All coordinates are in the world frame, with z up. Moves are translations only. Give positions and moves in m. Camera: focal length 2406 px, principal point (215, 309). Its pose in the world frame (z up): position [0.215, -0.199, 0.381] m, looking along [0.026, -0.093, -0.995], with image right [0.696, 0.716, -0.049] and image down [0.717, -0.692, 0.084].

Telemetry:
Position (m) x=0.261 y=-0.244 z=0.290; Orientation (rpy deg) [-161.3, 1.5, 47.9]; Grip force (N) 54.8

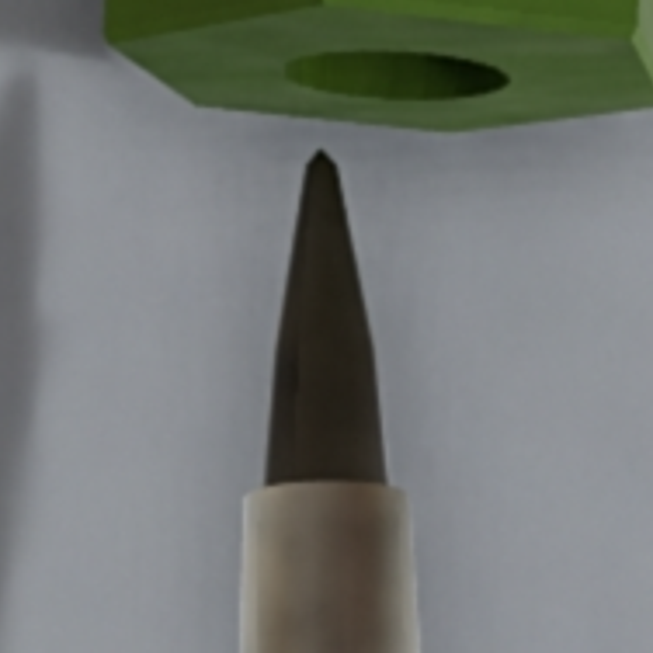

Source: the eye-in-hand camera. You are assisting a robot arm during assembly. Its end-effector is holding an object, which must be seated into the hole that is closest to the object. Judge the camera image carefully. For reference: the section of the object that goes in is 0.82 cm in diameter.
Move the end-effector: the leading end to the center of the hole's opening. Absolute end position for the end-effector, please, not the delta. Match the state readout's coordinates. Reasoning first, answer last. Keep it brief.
Now at x=0.261 y=-0.244 z=0.290
Move by x=0.000 y=0.005 z=0.003
x: 0.261 + 0.000 = 0.261
y: -0.244 + 0.005 = -0.239
z: 0.290 + 0.003 = 0.293
So: x=0.261 y=-0.239 z=0.293
